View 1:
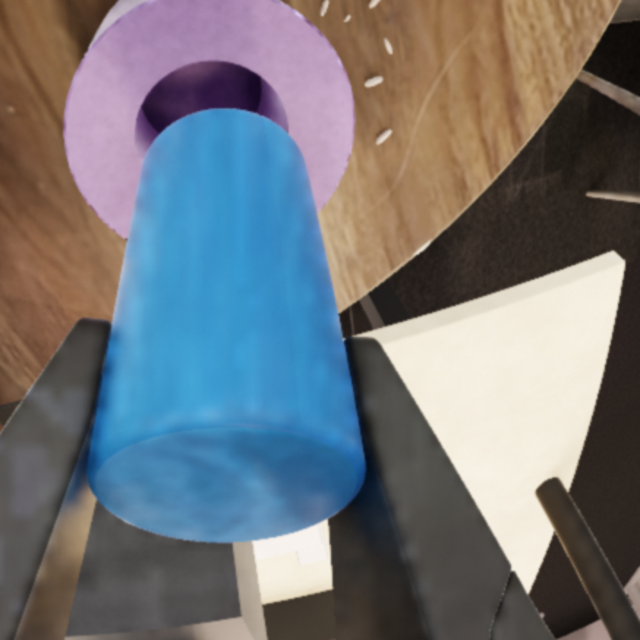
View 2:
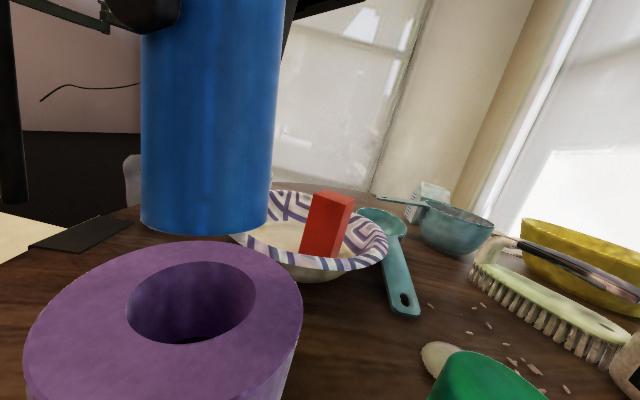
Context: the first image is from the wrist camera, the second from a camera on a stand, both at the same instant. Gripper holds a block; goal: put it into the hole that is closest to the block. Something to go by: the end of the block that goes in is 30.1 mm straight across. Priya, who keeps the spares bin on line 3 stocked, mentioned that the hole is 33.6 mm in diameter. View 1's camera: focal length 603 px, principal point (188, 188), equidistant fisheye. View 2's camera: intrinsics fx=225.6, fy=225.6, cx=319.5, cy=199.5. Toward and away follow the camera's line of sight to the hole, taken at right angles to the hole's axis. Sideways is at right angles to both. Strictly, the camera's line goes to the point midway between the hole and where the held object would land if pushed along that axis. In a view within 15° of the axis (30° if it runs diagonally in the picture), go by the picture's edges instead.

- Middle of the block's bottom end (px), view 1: (224, 180)
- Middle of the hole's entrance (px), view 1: (212, 135)
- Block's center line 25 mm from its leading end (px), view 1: (226, 275)
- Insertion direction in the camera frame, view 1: [-0.05, -0.42, 0.91]
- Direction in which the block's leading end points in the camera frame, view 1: [0.03, -0.57, 0.82]
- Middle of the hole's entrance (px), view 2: (199, 293)
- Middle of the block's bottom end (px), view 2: (210, 219)
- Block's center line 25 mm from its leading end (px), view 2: (214, 124)
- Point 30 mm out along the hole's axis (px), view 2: (211, 200)
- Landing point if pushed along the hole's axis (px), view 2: (200, 293)
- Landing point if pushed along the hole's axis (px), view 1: (211, 133)
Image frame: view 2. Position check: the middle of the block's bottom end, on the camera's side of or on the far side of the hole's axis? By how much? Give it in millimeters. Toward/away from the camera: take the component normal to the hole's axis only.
0 mm
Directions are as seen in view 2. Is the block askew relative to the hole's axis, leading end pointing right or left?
Right
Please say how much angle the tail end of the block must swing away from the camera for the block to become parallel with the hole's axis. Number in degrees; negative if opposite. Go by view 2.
-10
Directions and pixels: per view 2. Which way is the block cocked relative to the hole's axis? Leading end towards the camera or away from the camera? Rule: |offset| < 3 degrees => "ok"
Towards
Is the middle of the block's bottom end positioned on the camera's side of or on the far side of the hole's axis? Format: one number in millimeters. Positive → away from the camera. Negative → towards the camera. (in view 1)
-1
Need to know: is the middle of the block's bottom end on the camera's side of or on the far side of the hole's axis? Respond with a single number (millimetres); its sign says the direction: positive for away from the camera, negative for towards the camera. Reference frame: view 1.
-1
